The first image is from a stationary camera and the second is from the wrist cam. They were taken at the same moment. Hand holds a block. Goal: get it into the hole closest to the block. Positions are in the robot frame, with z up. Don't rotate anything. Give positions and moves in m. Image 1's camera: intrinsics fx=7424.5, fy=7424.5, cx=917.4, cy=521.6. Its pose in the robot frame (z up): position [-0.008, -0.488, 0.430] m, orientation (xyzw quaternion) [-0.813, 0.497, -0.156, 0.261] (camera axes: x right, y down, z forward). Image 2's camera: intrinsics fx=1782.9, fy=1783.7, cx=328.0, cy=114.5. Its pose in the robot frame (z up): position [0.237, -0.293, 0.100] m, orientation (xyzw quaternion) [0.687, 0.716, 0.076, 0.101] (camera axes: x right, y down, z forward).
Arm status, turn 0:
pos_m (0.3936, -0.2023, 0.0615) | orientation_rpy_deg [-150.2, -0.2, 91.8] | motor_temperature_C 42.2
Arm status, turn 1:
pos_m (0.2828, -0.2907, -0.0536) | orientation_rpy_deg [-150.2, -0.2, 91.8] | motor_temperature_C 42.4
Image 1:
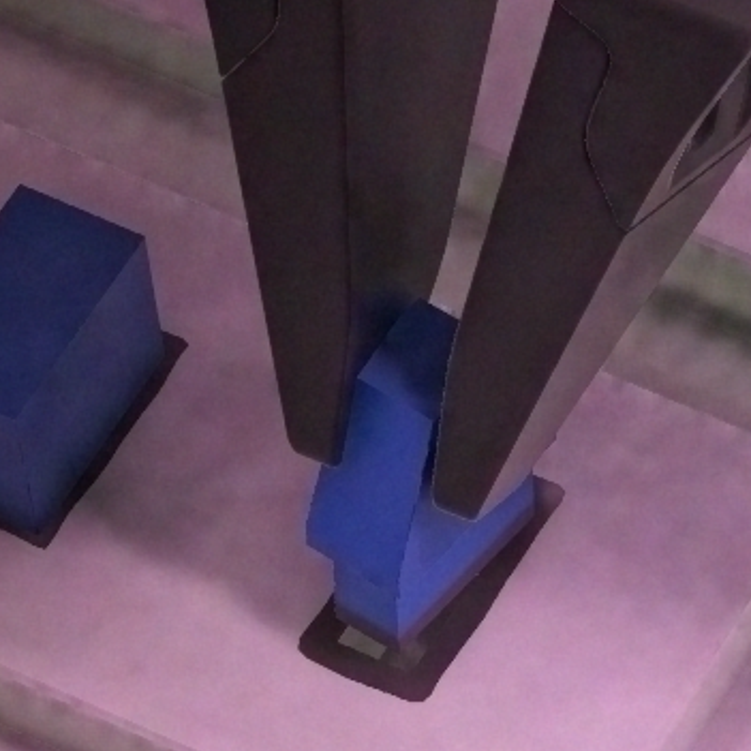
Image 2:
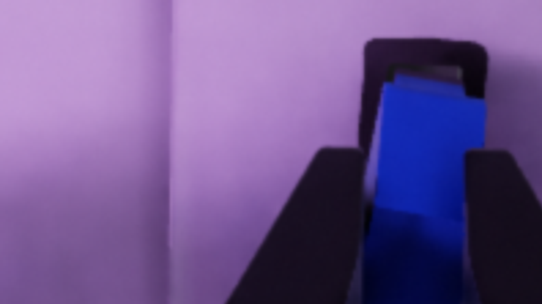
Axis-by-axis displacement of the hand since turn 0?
(-0.1108, -0.0884, -0.1151)
